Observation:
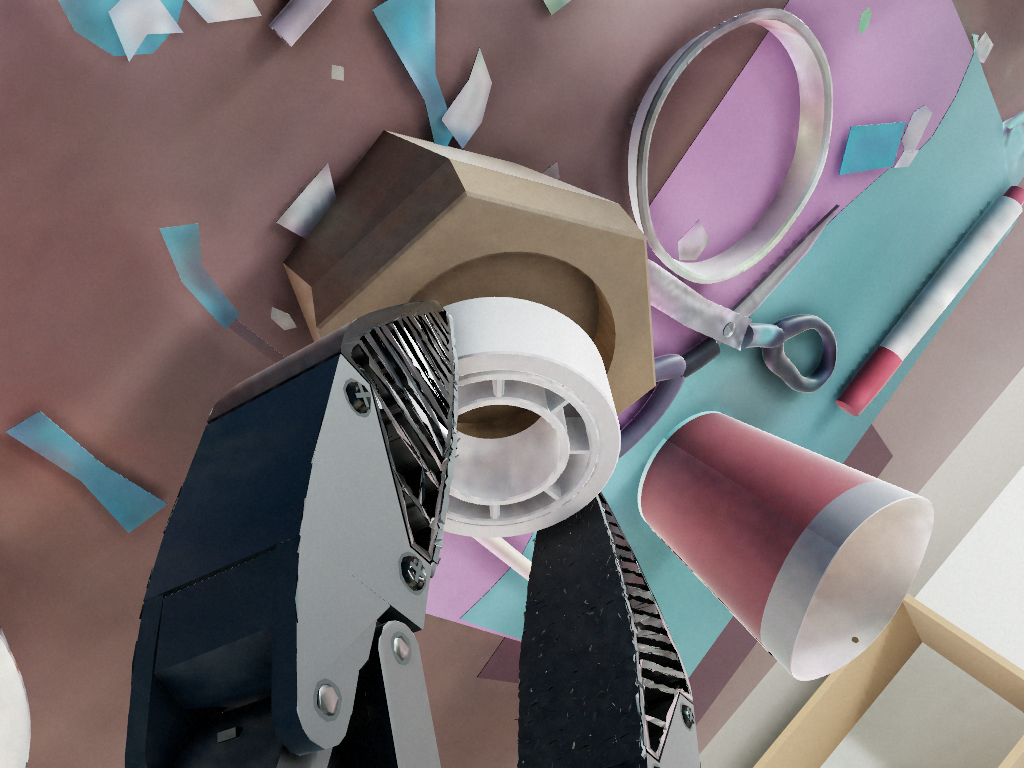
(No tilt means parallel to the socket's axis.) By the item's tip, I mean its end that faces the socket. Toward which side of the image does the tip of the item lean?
Right
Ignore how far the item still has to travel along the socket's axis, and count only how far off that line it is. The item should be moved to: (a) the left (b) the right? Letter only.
b
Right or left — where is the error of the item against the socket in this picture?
Left
